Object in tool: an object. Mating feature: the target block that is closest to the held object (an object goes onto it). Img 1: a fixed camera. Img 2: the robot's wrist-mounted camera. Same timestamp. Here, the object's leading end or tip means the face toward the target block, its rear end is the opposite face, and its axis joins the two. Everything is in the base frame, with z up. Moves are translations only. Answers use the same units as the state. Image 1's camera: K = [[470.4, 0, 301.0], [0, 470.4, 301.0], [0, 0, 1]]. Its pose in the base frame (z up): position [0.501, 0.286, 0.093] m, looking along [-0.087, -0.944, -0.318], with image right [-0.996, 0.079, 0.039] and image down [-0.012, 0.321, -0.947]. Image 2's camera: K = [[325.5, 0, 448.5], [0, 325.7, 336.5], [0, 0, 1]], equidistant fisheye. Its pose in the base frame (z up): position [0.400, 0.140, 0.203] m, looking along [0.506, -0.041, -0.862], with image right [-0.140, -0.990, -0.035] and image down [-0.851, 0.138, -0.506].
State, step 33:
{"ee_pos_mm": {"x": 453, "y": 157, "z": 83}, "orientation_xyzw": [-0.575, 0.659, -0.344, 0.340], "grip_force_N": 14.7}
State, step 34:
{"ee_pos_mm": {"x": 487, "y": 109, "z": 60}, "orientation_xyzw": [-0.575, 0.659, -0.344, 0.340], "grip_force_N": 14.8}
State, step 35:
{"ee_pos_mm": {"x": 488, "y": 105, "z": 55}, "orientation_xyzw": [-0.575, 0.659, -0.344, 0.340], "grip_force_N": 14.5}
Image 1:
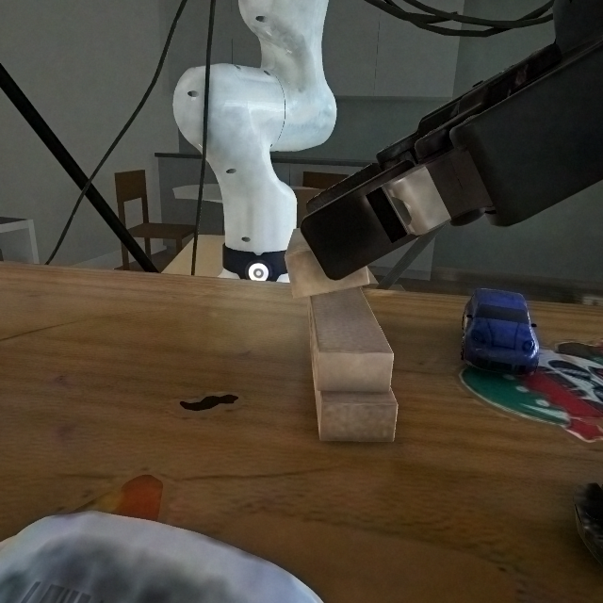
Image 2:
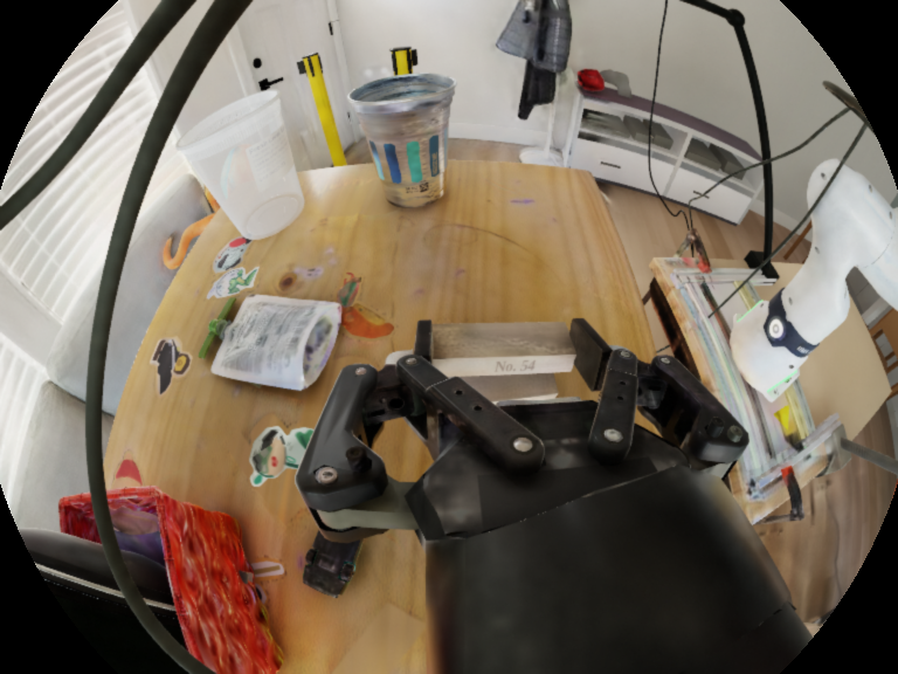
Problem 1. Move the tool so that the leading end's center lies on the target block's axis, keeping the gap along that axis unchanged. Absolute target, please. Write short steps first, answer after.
Now at {"x": 488, "y": 105, "z": 55}
Move by {"x": -7, "y": 4, "z": 0}
x: 488 - 7 = 481
y: 105 + 4 = 109
z: 55 + 0 = 55
=> {"x": 481, "y": 109, "z": 55}
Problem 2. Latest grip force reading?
14.5 N
